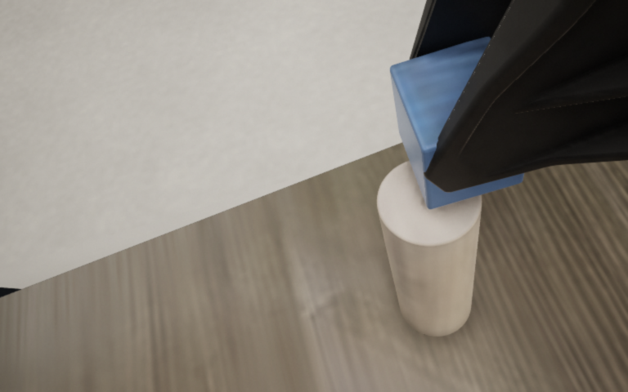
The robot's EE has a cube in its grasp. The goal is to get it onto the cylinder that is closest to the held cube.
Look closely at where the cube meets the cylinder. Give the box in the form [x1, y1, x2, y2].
[368, 40, 628, 300]
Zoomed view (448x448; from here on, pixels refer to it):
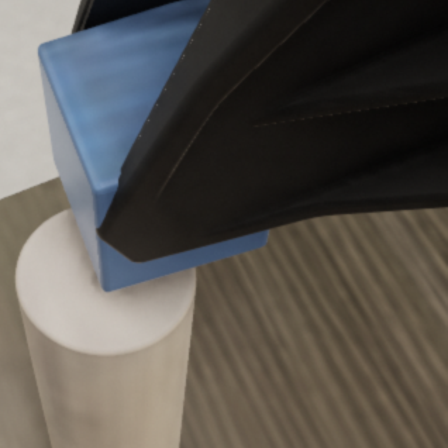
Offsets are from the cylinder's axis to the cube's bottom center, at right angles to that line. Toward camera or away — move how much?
12.6 mm toward the camera.
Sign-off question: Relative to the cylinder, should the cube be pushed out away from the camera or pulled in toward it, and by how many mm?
In toward the camera, 12.6 mm
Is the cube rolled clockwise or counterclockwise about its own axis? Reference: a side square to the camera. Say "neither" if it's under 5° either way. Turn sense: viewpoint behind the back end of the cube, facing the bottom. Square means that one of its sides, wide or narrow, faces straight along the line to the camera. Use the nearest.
Counterclockwise
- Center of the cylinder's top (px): [103, 273]
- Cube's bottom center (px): [154, 199]
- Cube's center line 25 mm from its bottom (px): [153, 103]
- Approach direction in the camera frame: [0.21, 0.50, 0.84]
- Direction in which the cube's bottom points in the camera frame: [0.22, 0.50, 0.83]
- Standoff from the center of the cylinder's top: 2.6 mm
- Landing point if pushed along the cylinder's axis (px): [154, 208]
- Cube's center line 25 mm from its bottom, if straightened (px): [156, 104]
